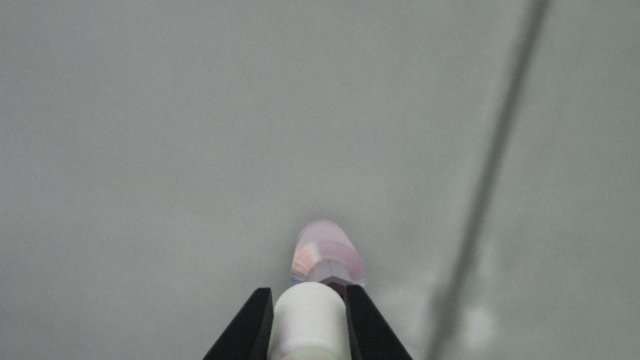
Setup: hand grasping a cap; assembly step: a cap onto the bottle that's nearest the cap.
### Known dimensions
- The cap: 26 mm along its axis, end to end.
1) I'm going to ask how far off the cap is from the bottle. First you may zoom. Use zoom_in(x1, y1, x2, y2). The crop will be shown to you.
zoom_in(230, 170, 420, 360)
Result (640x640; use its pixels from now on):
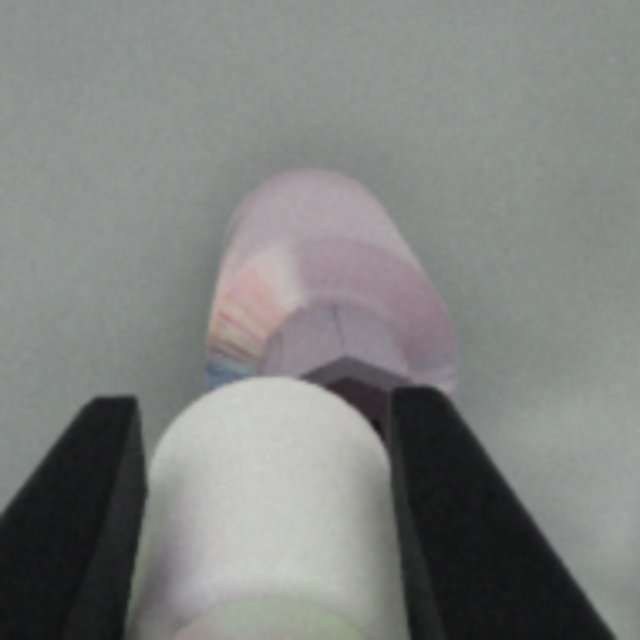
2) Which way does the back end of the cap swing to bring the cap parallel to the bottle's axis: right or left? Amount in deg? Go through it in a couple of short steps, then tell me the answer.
Leading end at (270, 483)
10 mm back along its center line: (269, 558)
If it were straight, that would be at (271, 525)
The difference has a component of 1.9 px left
At about 15.84 px/mm, that's 1.9 / 15.84 = 0.1 mm
Its back end leans asin(0.1 / 10) = 1° that way, so its leading end points right
Answer: 1 deg right
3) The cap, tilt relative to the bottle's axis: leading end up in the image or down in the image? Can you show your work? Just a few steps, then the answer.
Leading end at (270, 483)
10 mm back along its center line: (269, 558)
If it were straight, that would be at (271, 525)
The difference has a component of 33.5 px down in the image
At about 15.79 px/mm, that's 33.5 / 15.79 = 2.1 mm
Its back end leans asin(2.1 / 10) = 12° that way, so its leading end points up in the image
Answer: Up
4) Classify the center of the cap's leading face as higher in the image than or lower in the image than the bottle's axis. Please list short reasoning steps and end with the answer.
Leading end at (270, 483), bottle at (349, 445)
Gap along the axis ≈ 4.1 mm
Pushed straight on, it lands at (270, 467)
Its miss has a component of 21.7 px down in the image
Scale that way ≈ 14.01 px/mm
Offset = 21.7 / 14.01 = 1.5 mm
Answer: Lower
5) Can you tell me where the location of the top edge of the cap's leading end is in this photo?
(270, 369)
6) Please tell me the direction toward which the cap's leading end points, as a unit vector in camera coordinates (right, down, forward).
[-0.01, -0.22, 0.98]
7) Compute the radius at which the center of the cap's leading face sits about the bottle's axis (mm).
5.8
